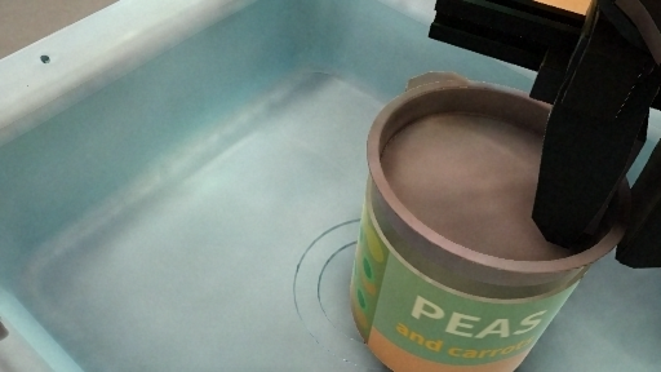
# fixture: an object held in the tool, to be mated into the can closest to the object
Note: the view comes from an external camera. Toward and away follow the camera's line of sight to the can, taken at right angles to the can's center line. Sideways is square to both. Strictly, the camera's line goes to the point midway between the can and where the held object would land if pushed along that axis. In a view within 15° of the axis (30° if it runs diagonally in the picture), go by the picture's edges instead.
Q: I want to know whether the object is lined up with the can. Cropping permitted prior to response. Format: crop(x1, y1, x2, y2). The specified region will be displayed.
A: crop(301, 12, 661, 372)
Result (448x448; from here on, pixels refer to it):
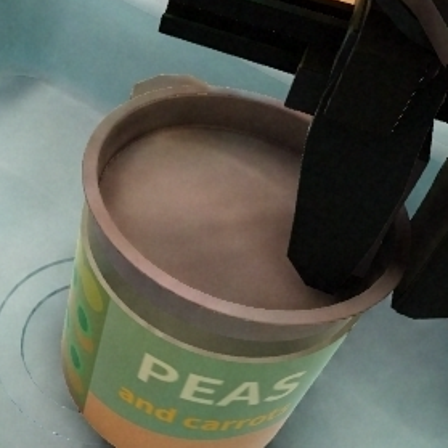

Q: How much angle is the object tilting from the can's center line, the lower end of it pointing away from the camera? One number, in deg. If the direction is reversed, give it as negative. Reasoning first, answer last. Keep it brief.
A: Lower end at (230, 222)
10 mm back along its center line: (244, 189)
If it were straight, that would be at (243, 190)
The difference has a component of 2.3 px away from the camera
At about 3.5 px/mm, that's 2.3 / 3.5 = 0.7 mm
Its top leans asin(0.7 / 10) = 4° that way, so its lower end points toward the camera
=> -4

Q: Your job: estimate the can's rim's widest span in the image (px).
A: 289 px

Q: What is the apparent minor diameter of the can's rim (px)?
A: 210 px

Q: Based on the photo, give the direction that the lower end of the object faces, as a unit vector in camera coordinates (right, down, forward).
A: [-0.10, 0.68, 0.73]

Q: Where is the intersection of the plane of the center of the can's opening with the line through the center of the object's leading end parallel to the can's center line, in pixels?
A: (224, 236)

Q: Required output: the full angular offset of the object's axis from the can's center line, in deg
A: 4°
